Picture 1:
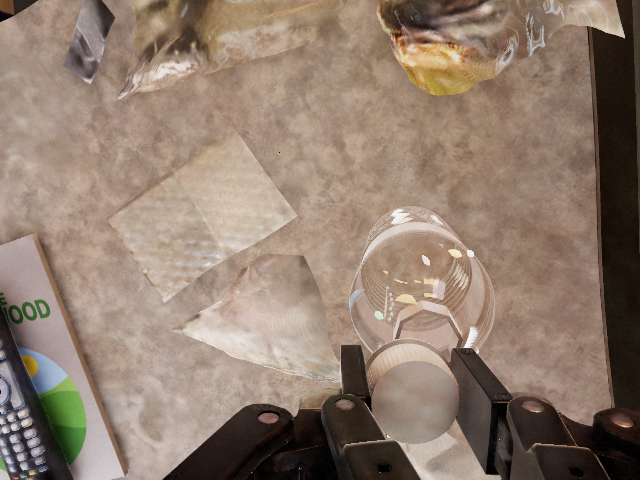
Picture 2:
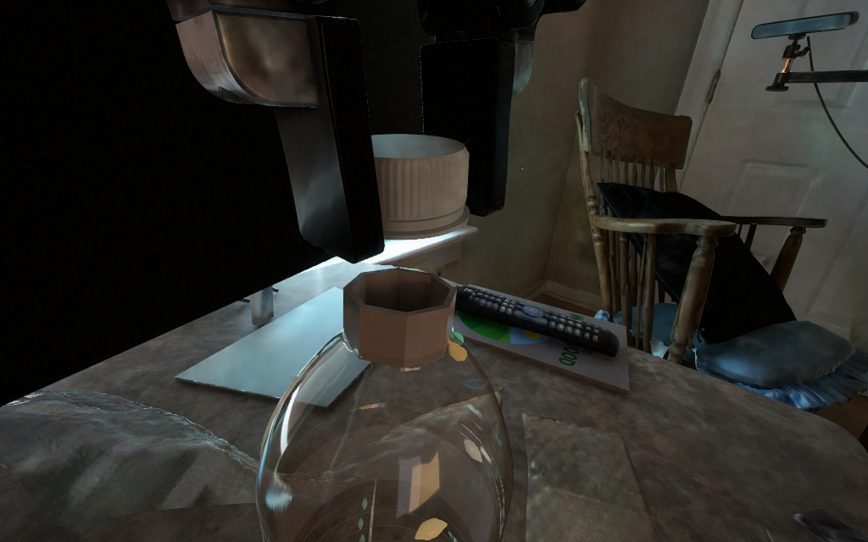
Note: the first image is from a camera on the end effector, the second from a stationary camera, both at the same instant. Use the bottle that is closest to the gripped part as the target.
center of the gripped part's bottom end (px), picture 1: (406,381)
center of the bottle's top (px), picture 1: (427,342)
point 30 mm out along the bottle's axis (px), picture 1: (434,379)
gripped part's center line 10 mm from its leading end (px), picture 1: (411,394)
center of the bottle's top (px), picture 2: (401,288)
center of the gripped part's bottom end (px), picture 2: (403,214)
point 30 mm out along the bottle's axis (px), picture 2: (411,142)
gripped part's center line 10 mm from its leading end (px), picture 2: (402,170)
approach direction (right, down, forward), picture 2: [-0.09, 0.93, 0.36]
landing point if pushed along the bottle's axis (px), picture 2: (400,268)
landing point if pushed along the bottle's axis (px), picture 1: (405,365)
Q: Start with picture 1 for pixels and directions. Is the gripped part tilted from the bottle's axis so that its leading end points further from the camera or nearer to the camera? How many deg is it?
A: 1 deg further
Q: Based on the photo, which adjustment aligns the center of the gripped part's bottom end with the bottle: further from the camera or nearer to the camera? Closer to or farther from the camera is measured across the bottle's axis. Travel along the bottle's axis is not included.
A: nearer
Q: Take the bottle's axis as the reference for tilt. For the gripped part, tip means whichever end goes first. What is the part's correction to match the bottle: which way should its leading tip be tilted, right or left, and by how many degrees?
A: Right, 9 degrees
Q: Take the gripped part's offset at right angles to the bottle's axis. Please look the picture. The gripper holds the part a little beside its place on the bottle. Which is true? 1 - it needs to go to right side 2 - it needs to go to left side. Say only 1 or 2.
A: 1
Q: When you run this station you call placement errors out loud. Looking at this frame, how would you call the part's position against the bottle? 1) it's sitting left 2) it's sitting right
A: 1
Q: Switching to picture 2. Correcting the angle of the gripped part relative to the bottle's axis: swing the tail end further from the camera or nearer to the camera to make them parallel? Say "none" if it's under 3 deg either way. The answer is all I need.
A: further
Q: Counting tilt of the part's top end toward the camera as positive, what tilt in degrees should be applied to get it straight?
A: -8°
